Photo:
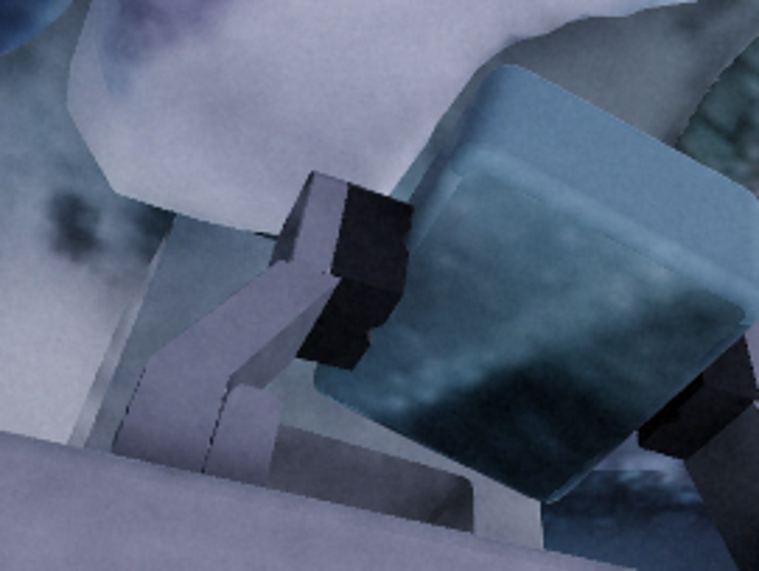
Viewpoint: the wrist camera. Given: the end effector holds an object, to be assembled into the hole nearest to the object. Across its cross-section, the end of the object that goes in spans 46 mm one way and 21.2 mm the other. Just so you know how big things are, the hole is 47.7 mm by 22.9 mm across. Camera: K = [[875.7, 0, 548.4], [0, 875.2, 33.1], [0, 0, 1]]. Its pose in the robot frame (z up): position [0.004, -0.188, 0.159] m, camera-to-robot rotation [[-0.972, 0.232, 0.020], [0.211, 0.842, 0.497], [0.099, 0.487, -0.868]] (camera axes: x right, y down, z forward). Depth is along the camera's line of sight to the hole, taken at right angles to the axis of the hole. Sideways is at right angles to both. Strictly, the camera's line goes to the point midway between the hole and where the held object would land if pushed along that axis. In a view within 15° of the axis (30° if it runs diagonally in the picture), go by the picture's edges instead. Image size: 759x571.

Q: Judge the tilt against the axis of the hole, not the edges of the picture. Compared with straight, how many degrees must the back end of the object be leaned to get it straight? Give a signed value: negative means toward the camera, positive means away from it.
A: +11°

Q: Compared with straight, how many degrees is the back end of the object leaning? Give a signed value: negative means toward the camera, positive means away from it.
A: -11°

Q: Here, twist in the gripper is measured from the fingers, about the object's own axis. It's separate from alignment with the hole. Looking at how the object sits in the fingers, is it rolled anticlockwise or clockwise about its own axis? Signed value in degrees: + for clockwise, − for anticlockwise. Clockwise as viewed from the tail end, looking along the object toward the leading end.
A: 13

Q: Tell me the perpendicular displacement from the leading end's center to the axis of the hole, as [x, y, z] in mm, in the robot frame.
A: [-0.3, 0.3, -0.3]

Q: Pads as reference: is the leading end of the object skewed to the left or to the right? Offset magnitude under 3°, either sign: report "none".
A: none

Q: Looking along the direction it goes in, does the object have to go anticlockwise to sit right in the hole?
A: Yes

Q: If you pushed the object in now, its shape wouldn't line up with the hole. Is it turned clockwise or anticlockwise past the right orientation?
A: It's turned clockwise past it.

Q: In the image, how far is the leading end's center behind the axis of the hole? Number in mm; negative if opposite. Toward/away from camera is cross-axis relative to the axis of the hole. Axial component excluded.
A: 0

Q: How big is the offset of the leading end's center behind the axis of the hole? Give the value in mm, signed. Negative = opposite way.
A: 0

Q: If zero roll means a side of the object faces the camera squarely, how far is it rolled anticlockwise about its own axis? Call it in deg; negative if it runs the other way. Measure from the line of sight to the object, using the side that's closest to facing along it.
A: 18

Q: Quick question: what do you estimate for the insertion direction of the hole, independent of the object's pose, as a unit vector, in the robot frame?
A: [0.70, 0.71, 0.00]

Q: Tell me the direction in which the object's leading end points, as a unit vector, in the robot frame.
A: [0.62, 0.77, -0.16]

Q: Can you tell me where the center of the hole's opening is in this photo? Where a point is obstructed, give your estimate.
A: [363, 503]

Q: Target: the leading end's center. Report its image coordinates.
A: [446, 398]

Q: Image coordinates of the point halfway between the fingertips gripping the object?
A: [530, 267]

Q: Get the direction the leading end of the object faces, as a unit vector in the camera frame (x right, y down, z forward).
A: [-0.45, 0.71, 0.54]

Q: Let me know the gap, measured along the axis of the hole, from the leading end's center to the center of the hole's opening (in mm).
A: 32 mm

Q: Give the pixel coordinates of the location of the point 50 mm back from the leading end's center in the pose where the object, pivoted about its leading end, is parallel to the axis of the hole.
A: [607, 196]

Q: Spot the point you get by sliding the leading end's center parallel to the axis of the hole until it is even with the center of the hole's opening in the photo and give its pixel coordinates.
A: [361, 504]
